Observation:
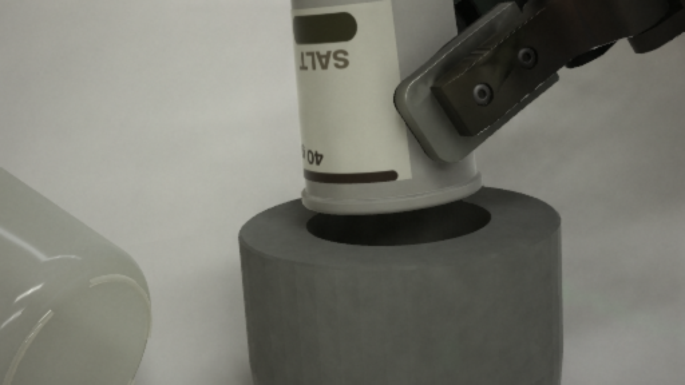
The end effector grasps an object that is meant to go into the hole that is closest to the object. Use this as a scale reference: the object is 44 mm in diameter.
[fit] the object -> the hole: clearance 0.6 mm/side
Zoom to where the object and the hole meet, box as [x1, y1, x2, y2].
[230, 0, 600, 370]
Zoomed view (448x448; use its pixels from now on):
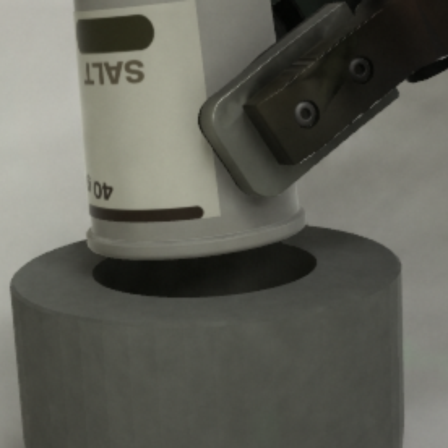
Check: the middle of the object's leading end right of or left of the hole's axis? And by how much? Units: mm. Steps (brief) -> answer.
Leading end at [196, 236], hole at [203, 265]
Gap along the axis ≈ 6.2 mm
Pushed straight in, it lands at [198, 266]
Its miss has a component of 5.4 px left
Scale that way ≈ 4.97 px/mm
Offset = 5.4 / 4.97 = 1.1 mm
=> left, 1.1 mm
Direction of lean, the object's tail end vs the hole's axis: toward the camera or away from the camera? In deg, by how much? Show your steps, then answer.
If it were straight, the object would be seen about 76° from end-on
It's seen about 79° from end-on
Its tail end leans 79 - 76 = 3° away from the camera, so its leading end points toward the camera
=> away, 3°
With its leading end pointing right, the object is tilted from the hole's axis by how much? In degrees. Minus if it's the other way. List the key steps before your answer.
Leading end at [196, 236]
30 mm back along its center line: [181, 87]
If it were straight, that would be at [188, 88]
The difference has a component of 6.8 px left
At about 5.11 px/mm, that's 6.8 / 5.11 = 1.3 mm
Its tail end leans asin(1.3 / 30) = 2° that way, so its leading end points right
=> 2
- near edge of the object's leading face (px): [197, 259]
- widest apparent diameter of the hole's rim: 225 px
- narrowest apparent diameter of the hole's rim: 58 px
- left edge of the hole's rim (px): [92, 271]
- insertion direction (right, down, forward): [0.06, 0.97, 0.23]
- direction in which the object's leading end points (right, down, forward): [0.11, 0.98, 0.18]
